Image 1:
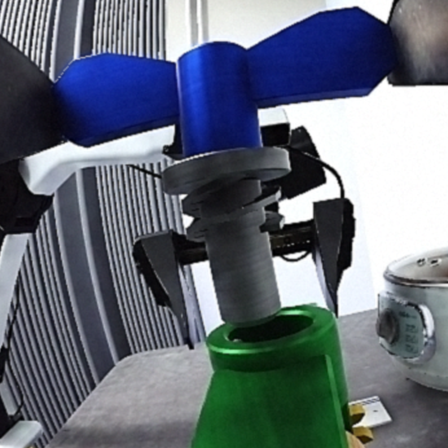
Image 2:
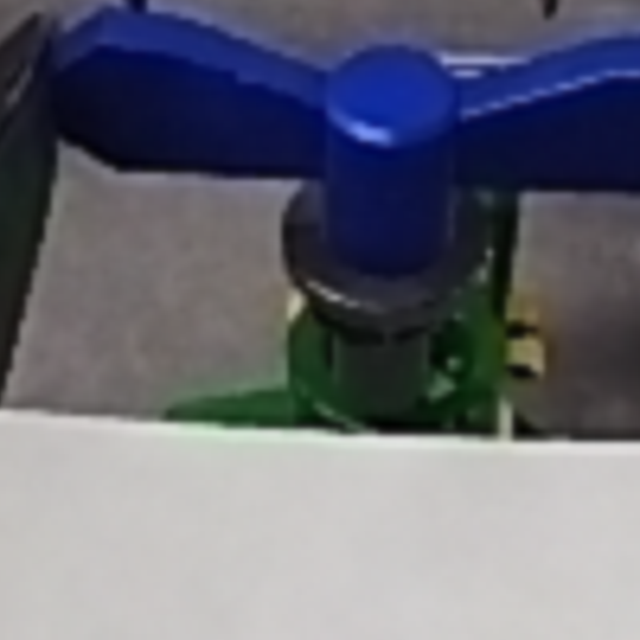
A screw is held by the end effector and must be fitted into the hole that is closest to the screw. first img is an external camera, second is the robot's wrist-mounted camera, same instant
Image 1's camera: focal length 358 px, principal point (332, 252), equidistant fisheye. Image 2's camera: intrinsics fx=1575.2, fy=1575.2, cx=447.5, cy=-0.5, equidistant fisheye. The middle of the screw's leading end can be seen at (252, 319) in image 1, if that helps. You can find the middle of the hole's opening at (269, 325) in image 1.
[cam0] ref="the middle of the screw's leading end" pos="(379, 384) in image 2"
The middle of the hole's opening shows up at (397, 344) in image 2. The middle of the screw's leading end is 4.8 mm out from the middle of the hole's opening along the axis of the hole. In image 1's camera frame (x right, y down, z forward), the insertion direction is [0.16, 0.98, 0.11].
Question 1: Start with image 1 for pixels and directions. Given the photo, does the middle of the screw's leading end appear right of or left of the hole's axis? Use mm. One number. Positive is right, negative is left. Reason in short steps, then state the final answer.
Leading end at (252, 319), hole at (269, 325)
Gap along the axis ≈ 4.8 mm
Pushed straight in, it lands at (257, 342)
Its miss has a component of 14.9 px left
Scale that way ≈ 4.71 px/mm
Offset = 14.9 / 4.71 = 3.2 mm
Answer: -3.2
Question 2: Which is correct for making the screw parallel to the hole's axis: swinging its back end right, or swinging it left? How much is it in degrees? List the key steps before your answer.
Leading end at (252, 319)
50 mm back along its center line: (213, 67)
If it were straight, that would be at (214, 69)
The difference has a component of 0.7 px left
At about 5.05 px/mm, that's 0.7 / 5.05 = 0.1 mm
Its back end leans asin(0.1 / 50) = 0° that way
Answer: 0°
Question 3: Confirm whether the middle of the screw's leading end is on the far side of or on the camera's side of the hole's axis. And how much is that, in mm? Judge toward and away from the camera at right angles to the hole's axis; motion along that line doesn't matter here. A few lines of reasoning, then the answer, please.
Image 1: leading end at (252, 319), hole at (269, 325)
Image 2: leading end at (379, 384), hole at (397, 344)
Let g be the gap along the axis, d the offset away from image 1's camera, and s the offset to the right in image 1
s ≈ -3.2 mm
In image 1 it looks 1.7 mm out along the axis: 0.96 g + 0.28 d + 0.01 s = 1.7
In image 2 it looks -5.2 mm out along the axis: 0.62 g + 0.78 d + 0.09 s = -5.2
Solving: g = 4.7 mm, d = -10.1 mm
Answer: camera's side, 10.1 mm
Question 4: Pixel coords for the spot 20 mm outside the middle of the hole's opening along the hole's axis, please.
(252, 237)
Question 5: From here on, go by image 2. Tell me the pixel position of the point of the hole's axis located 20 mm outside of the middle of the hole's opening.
(403, 246)
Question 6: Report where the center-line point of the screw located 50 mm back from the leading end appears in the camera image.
(392, 103)
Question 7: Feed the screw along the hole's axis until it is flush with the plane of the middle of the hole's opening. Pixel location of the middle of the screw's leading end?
(378, 405)
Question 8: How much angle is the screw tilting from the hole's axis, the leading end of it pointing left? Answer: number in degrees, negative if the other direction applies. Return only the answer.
0
